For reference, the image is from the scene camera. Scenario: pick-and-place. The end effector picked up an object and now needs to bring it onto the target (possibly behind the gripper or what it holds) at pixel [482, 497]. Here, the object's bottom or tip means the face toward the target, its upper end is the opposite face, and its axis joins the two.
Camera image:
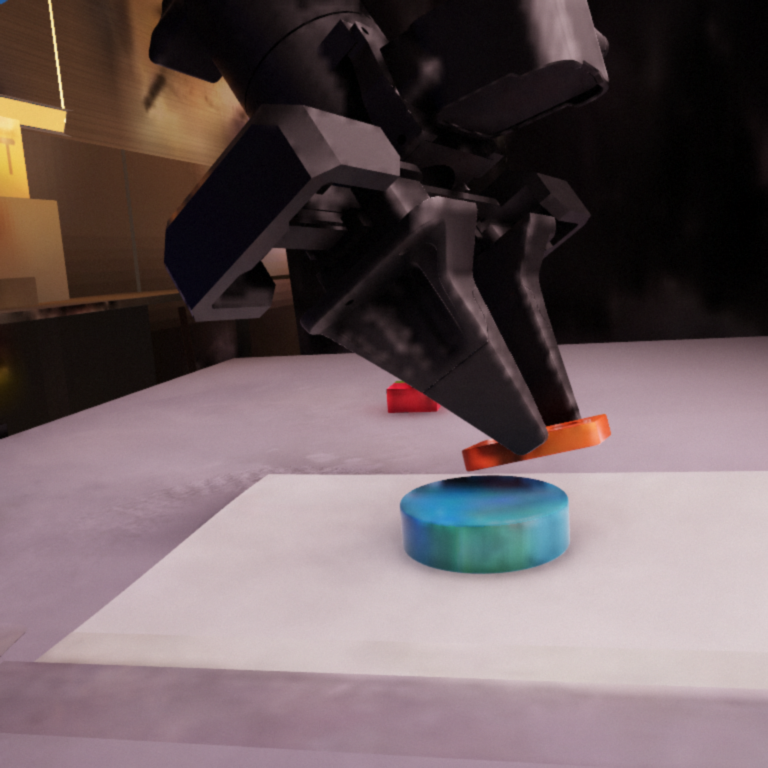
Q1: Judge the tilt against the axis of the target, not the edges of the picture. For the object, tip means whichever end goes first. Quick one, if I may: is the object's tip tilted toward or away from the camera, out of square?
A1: Toward
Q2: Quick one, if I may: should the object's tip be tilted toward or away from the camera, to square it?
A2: Away
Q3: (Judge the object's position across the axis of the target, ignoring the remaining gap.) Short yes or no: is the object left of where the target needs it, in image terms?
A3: No
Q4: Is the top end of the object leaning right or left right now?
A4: Left
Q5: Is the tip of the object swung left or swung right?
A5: It's swung right.
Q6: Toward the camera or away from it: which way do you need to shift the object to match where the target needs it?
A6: Toward
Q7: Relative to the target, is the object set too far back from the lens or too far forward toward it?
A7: Too far back from the lens, 14.8 mm.
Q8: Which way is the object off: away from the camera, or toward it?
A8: away
